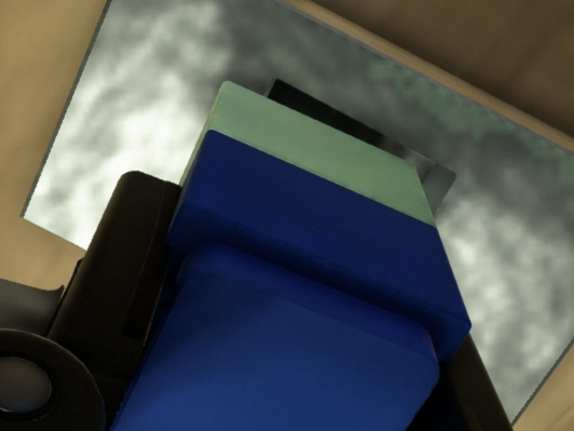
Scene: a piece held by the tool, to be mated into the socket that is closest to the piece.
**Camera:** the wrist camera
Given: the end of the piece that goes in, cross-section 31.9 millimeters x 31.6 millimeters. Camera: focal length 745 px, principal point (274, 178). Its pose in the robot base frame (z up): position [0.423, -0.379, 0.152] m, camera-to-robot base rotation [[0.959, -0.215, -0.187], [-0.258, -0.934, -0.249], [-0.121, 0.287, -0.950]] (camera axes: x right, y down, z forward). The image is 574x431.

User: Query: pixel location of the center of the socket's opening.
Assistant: (317, 212)
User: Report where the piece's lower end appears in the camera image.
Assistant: (278, 210)
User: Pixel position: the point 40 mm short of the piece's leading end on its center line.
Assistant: (272, 378)
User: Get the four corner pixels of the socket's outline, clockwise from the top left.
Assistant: (273, 76), (459, 172), (359, 336), (187, 249)
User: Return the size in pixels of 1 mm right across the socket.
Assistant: 6.1
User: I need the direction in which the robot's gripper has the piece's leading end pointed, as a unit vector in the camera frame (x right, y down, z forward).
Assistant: [0.02, -0.40, 0.91]
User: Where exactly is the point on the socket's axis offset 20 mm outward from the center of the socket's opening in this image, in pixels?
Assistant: (308, 260)
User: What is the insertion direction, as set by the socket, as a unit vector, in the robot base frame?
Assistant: [0.00, 0.00, -1.00]
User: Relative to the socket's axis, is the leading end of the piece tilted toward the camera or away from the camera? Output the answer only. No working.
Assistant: Toward
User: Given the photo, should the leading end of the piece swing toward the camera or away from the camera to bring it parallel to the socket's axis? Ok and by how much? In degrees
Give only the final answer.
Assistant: Away, 5.5°
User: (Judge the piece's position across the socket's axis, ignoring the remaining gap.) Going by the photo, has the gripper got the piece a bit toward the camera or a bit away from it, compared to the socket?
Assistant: A bit toward the camera, 1 mm.
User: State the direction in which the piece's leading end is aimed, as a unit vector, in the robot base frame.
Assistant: [-0.07, 0.15, -0.99]
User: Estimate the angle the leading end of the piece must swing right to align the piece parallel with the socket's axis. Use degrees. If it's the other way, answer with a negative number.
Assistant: 7.3
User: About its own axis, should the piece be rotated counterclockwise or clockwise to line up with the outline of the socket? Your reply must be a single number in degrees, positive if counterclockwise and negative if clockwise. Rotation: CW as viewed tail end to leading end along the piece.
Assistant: -1.5
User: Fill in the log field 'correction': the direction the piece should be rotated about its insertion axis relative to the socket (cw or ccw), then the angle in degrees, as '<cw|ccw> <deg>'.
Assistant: cw 1.5
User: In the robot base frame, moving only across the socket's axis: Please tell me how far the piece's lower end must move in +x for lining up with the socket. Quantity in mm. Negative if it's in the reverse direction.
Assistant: 5
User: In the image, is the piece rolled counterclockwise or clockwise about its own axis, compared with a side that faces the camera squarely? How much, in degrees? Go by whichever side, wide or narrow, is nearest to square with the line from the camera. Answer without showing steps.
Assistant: Clockwise, 22.8°
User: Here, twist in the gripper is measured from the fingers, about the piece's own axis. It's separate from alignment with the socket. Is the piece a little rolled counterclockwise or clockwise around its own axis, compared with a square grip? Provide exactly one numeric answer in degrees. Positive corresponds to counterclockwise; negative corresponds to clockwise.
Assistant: -0.8
